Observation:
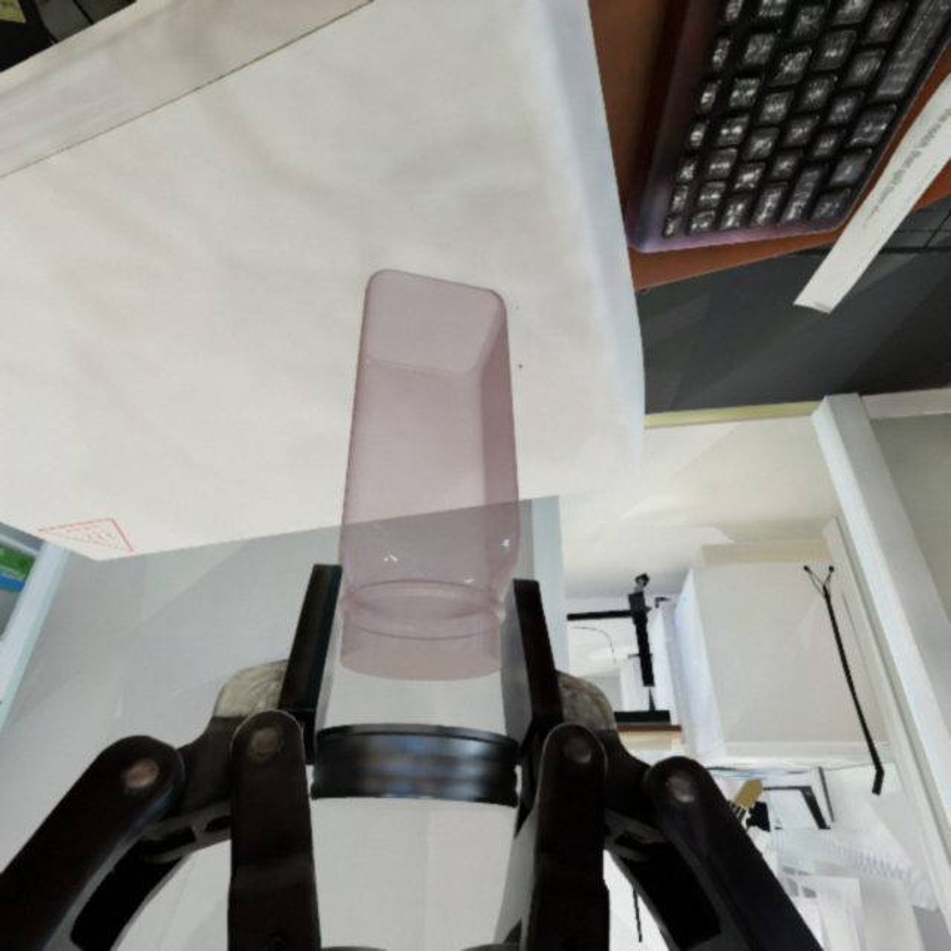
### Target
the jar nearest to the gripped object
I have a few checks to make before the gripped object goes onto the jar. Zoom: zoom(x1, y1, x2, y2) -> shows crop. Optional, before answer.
zoom(240, 570, 600, 930)
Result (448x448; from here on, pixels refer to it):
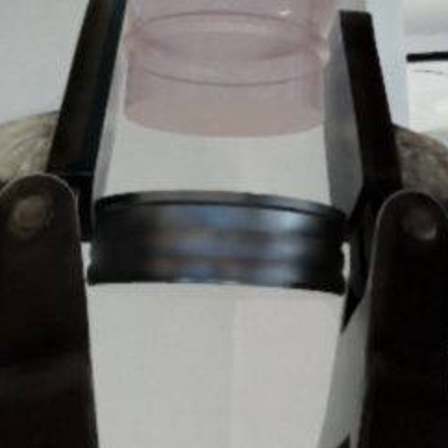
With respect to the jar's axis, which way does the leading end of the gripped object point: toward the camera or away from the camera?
away
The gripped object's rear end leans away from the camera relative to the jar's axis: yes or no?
no
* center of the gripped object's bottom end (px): x=220, y=213
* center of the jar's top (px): x=225, y=118
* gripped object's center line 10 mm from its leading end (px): x=214, y=279
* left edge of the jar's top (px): x=122, y=115
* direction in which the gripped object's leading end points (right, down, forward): [0.03, -0.84, 0.55]
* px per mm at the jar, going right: 5.4
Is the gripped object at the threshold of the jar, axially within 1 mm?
no
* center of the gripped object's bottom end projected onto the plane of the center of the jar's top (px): x=225, y=118
